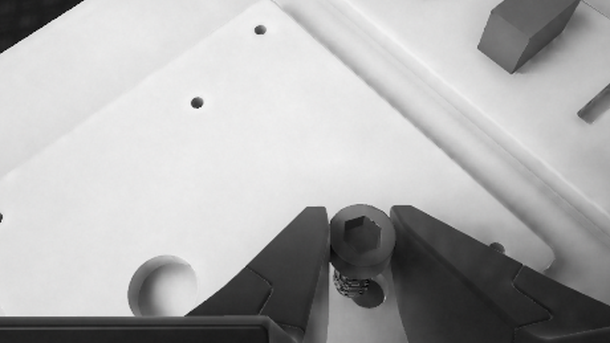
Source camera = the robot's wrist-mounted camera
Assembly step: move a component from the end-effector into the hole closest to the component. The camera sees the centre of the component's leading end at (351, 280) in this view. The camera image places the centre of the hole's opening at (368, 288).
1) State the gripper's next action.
Tilt the component's top 3.1 degrees to the left and 4.9 degrees toward the bottom of the picture, pivoting on its lower end. Shift the component 4.0 mm to the right and 1.5 mm toward the bottom of the picture. Then guide it straight in.
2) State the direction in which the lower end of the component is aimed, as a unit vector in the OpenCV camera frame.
[0.03, 0.51, 0.86]
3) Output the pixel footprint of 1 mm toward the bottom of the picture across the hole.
4.3
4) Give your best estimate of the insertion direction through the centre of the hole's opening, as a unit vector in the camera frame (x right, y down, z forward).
[0.09, 0.43, 0.90]
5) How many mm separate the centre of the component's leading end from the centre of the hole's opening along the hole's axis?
Unclear when looking along the axis: about 0 to 9 mm. A look from the side would help.
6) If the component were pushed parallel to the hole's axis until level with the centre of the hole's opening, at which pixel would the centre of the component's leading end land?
(350, 282)
